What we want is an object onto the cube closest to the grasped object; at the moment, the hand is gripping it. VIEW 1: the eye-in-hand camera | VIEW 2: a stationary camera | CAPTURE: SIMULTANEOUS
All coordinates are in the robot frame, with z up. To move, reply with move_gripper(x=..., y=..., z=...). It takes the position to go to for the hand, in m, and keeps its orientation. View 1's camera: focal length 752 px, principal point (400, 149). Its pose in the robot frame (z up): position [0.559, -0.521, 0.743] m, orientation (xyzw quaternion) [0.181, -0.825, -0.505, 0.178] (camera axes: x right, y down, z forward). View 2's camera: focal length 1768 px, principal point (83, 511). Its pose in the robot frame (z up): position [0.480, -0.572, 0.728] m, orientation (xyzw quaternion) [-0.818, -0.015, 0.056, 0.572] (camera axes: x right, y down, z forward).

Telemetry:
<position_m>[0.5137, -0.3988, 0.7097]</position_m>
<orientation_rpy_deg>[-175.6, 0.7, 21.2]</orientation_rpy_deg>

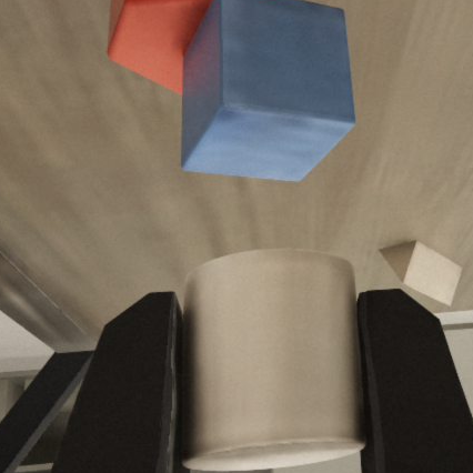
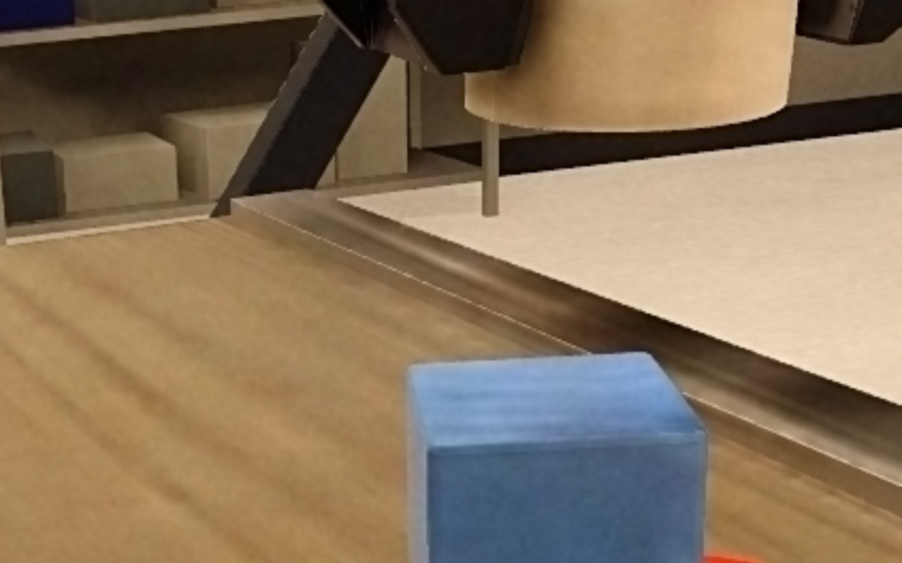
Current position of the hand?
[0.5137, -0.3988, 0.7097]

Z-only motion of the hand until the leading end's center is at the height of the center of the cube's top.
move_gripper(x=0.5137, y=-0.3988, z=0.6780)

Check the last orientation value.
[-175.6, 0.7, 21.2]
